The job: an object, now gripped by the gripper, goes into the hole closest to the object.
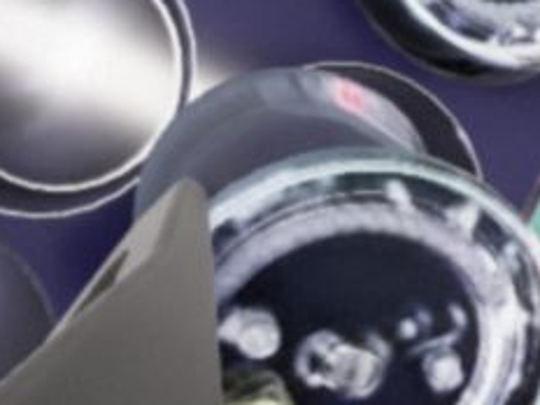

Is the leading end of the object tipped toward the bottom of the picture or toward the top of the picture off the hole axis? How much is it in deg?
12.3° up

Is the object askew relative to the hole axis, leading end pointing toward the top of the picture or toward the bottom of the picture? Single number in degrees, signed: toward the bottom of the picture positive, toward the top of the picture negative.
-12.3
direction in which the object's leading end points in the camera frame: [-0.16, -0.44, 0.89]
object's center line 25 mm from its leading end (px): (302,255)
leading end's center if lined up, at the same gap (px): (352,218)
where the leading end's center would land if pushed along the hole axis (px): (278,206)
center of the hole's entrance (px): (343,212)
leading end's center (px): (283,212)
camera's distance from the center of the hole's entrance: 20.2 cm

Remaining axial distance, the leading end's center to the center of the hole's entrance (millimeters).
Unclear from nearly end-on: about 0 to 13 mm. A side view would settle it.
